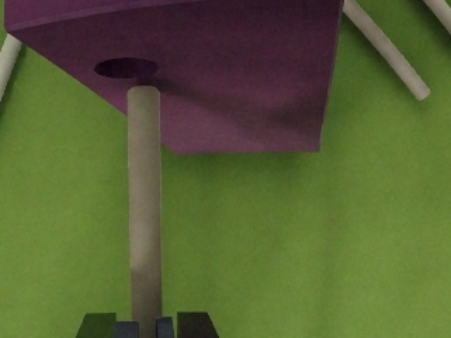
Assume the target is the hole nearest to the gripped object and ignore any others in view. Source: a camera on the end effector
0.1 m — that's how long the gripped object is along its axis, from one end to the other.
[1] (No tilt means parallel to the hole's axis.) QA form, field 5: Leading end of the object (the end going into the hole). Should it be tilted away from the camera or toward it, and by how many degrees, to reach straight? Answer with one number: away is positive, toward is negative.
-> 5°

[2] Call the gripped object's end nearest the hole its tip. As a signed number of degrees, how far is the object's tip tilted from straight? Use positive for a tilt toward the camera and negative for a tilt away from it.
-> +5°

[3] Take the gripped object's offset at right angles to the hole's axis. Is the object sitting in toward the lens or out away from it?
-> out

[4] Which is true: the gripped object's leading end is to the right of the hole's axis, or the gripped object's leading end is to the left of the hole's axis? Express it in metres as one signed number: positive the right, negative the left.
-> 0.0021
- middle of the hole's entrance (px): [126, 68]
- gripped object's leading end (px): [143, 88]
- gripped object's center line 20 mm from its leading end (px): [145, 236]
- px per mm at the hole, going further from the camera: 2.6
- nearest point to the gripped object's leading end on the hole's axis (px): [126, 77]
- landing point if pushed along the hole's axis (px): [143, 79]
